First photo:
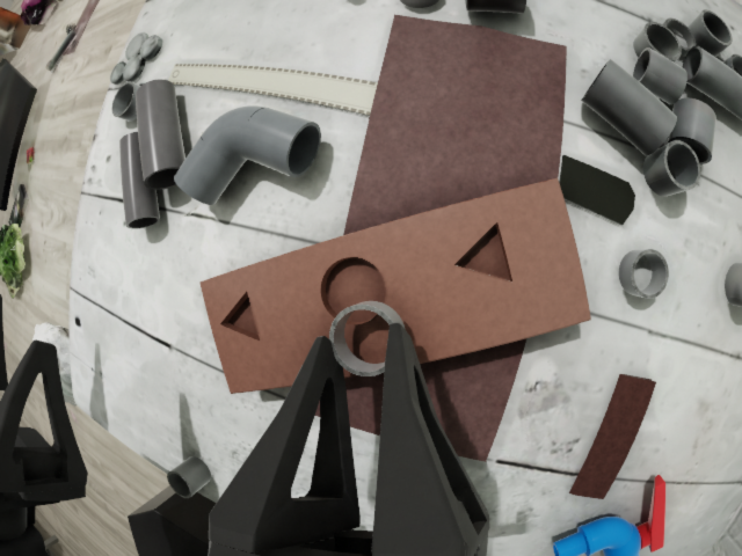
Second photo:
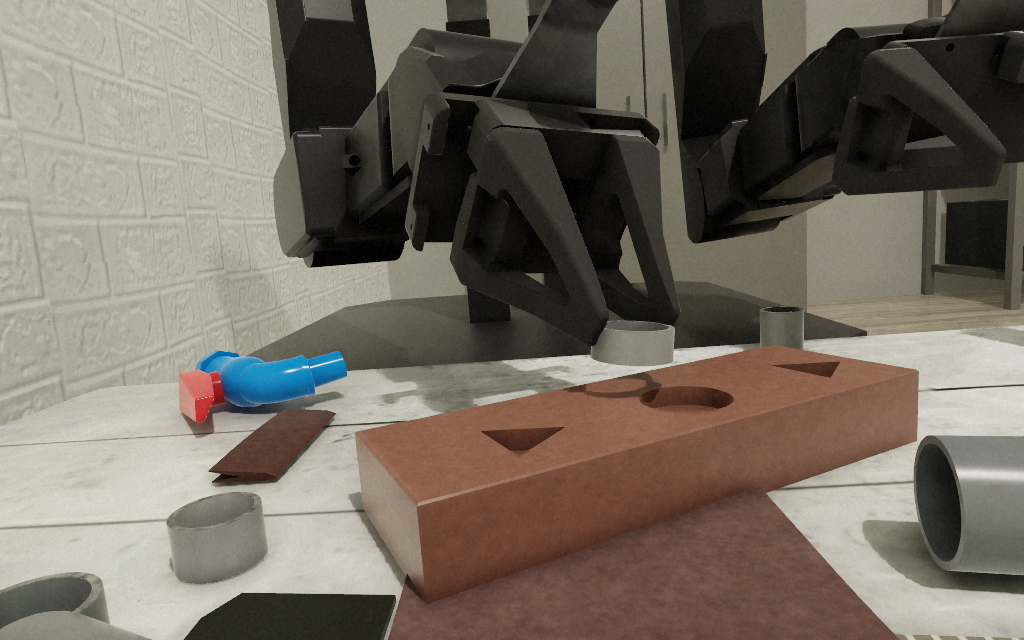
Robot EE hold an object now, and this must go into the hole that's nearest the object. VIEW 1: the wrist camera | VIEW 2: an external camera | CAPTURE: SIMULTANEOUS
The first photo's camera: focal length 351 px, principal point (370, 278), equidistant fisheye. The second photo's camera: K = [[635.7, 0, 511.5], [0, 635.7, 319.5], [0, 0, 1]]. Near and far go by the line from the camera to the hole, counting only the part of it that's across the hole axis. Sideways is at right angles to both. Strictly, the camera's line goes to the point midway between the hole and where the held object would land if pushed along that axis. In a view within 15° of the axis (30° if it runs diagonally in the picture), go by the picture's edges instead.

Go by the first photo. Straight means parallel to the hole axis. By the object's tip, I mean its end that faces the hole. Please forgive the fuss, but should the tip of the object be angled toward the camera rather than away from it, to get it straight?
No
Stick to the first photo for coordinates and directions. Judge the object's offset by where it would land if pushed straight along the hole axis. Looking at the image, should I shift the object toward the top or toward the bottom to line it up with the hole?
Shift it toward the top of the image.
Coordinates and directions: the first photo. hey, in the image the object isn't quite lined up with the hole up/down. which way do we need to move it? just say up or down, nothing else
up
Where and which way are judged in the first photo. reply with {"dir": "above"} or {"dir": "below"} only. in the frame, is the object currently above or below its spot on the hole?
{"dir": "below"}
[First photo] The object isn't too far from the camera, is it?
No, it isn't.
